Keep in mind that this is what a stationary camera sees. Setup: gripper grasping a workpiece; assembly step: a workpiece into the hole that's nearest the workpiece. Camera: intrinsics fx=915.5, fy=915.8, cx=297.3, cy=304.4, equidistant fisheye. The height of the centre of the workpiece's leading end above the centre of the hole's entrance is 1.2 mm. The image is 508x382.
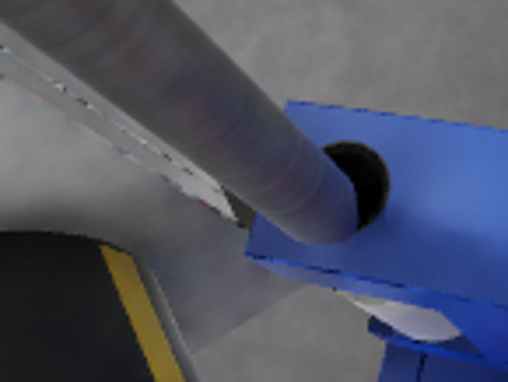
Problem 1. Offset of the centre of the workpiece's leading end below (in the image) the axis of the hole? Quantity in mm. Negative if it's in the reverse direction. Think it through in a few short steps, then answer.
Lower end at [337, 223], hole at [341, 188]
Gap along the axis ≈ 1.2 mm
Pushed straight in, it lands at [341, 226]
Its miss has a component of 38.7 px down in the image
Scale that way ≈ 10.4 px/mm
Offset = 38.7 / 10.4 = 3.7 mm
Answer: +3.7
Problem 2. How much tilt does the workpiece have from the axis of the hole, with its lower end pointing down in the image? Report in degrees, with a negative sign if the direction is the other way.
+3
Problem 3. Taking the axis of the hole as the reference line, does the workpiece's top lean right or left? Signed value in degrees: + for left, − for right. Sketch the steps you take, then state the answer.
Lower end at [337, 223]
30 mm back along its center line: [169, 75]
If it were straight, that would be at [190, 90]
The difference has a component of 23.3 px left
At about 14.81 px/mm, that's 23.3 / 14.81 = 1.6 mm
Its top leans asin(1.6 / 30) = 3° that way, so its lower end points right
Answer: +3
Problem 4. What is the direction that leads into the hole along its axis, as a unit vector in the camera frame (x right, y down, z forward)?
[0.34, 0.19, 0.92]
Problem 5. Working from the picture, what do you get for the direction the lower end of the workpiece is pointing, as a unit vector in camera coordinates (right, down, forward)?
[0.38, 0.23, 0.89]
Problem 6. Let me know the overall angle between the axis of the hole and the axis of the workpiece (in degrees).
4
